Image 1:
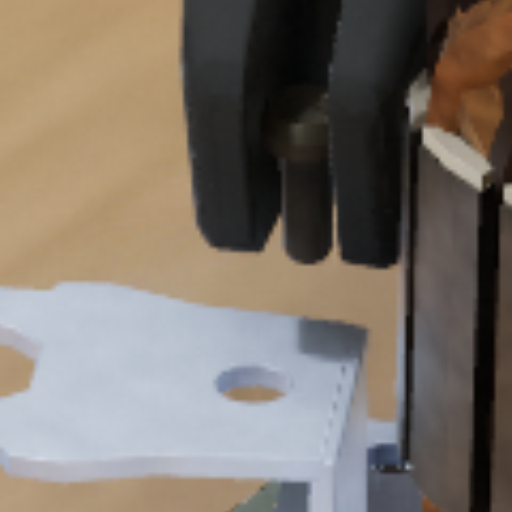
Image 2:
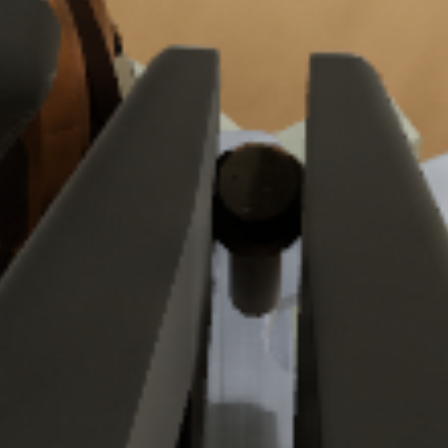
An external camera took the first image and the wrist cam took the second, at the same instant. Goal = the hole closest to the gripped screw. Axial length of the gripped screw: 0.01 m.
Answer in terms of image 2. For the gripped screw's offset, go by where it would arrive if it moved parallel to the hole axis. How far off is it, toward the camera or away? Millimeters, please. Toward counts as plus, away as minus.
+1.5 mm
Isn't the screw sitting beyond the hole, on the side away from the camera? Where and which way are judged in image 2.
No
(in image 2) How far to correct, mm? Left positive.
-2.7 mm
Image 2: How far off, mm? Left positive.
2.7 mm
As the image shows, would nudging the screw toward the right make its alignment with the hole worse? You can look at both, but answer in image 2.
No
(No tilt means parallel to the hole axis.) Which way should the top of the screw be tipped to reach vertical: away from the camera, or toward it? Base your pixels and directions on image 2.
toward
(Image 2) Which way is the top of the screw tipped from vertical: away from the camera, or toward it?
away
